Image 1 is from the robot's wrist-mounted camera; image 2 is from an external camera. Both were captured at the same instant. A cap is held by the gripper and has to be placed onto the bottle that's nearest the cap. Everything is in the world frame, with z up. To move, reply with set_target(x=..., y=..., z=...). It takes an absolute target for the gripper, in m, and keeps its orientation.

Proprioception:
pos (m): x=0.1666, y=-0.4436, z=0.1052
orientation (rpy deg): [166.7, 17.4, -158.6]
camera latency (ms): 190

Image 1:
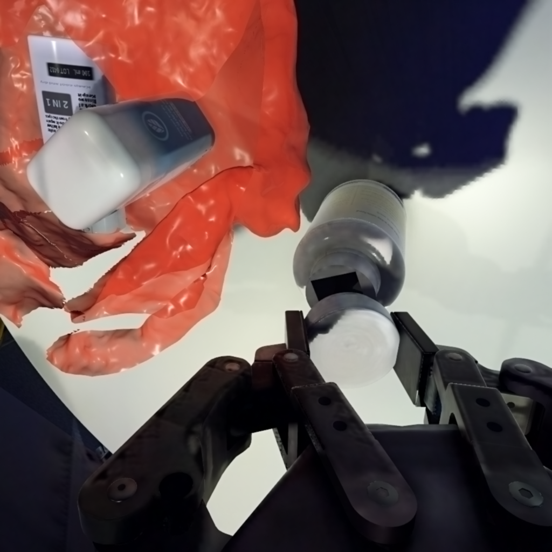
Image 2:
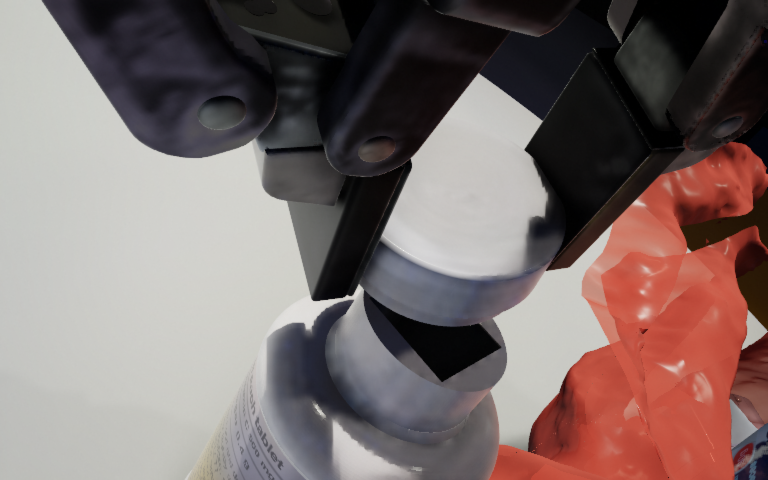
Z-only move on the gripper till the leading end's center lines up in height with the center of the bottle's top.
set_target(x=0.1666, y=-0.4436, z=0.0928)
